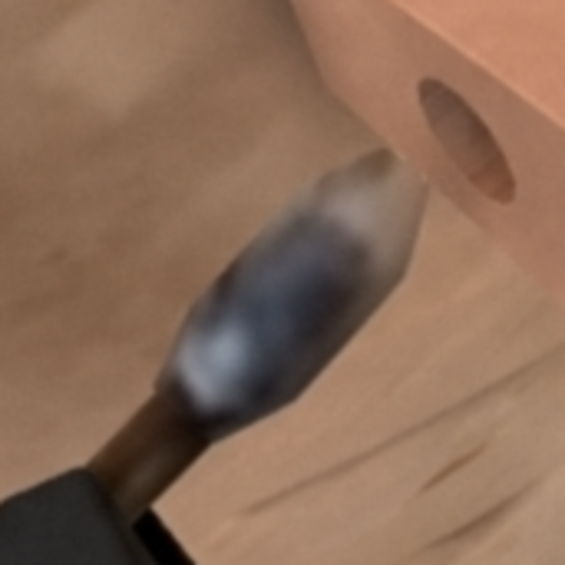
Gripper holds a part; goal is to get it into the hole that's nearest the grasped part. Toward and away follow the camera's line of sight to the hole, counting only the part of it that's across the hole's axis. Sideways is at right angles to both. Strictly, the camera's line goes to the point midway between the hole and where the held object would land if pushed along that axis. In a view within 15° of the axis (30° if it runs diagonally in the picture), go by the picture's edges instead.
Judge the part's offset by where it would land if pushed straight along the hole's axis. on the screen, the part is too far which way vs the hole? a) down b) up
b

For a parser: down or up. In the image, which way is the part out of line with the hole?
up

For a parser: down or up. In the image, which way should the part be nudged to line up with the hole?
down

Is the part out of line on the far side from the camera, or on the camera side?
On the far side from the camera, 2.6 mm.

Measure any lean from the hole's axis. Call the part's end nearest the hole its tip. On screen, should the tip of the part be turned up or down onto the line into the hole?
down
